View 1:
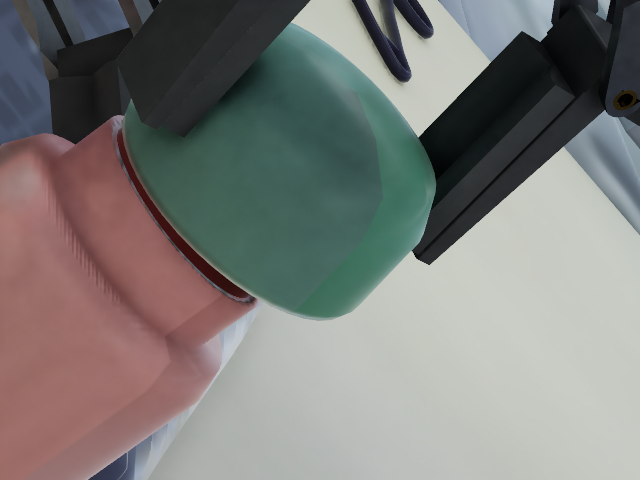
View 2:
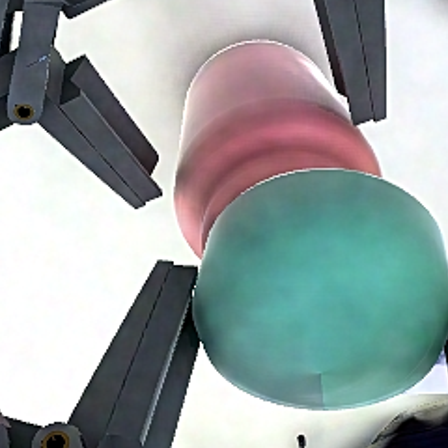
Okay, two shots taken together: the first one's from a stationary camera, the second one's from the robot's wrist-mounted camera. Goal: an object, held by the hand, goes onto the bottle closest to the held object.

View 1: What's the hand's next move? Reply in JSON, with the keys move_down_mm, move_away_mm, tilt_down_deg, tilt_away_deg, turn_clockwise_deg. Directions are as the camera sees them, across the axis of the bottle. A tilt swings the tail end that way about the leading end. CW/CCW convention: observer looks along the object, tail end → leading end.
{"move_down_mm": -6.8, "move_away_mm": -6.3, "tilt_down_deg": 8, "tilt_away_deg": 10, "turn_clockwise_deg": 0}
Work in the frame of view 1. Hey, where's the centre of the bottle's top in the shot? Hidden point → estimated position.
(186, 211)
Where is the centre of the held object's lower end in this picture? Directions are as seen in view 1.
(240, 207)
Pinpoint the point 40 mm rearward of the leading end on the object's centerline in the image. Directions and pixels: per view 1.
(353, 94)
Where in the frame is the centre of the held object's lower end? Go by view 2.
(325, 263)
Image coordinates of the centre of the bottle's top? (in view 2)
(290, 246)
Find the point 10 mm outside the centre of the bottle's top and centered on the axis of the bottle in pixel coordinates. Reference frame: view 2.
(295, 267)
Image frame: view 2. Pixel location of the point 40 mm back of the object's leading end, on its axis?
(320, 370)
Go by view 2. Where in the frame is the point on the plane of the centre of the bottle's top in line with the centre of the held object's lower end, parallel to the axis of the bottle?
(319, 243)
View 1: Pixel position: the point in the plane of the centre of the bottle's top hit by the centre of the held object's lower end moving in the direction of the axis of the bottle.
(208, 230)
